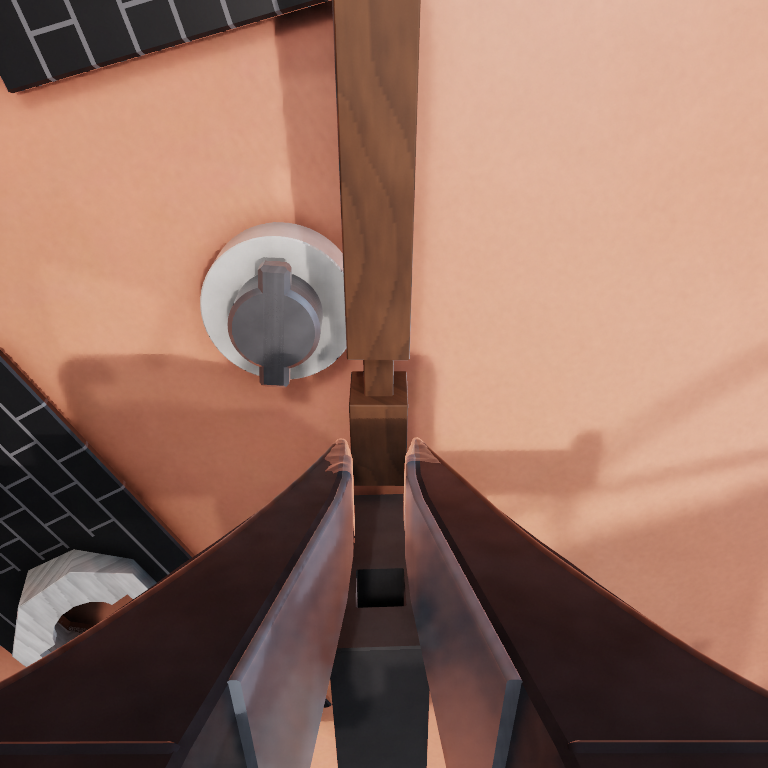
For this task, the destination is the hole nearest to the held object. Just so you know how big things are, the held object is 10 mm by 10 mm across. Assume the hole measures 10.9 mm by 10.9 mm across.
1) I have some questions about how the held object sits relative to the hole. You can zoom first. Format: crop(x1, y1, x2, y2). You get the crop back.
crop(180, 318, 630, 768)
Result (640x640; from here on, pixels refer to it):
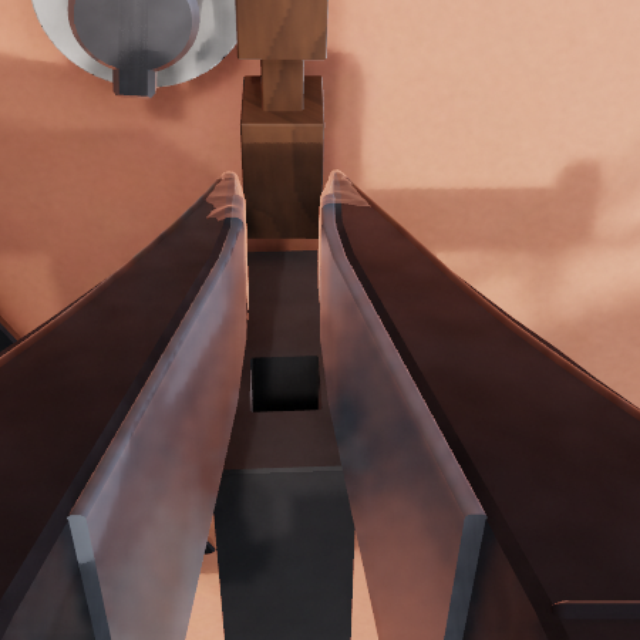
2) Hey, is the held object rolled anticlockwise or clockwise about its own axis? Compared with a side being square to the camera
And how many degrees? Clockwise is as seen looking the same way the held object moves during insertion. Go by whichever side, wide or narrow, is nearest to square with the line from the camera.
Clockwise, 0.7°
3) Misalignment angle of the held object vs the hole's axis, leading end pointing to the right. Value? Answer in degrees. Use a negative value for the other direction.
-0.6
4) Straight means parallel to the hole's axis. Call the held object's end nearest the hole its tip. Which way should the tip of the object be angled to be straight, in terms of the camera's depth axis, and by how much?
Toward the camera, 7.3°
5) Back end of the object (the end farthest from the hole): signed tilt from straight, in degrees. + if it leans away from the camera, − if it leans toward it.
-7.3°
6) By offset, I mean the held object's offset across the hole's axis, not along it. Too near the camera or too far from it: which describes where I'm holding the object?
Too near the camera.
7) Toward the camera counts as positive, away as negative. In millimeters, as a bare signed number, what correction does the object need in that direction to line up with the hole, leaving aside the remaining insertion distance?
-1.6
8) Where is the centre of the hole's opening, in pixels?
(285, 383)
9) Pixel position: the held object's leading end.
(283, 213)
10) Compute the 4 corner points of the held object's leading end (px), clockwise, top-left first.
(247, 187), (319, 187), (321, 240), (244, 240)
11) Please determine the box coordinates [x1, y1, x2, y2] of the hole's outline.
[249, 355, 322, 412]
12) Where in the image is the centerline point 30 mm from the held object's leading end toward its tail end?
(282, 27)
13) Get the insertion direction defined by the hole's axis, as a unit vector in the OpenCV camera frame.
[0.01, 0.87, 0.50]
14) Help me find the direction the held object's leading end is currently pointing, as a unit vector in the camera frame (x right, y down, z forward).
[0.00, 0.79, 0.61]
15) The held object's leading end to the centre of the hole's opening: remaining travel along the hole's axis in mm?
34.3 mm
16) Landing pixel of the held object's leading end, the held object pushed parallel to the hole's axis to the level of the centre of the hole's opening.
(286, 391)
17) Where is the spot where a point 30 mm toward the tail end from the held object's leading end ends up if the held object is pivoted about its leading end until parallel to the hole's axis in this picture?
(279, 11)
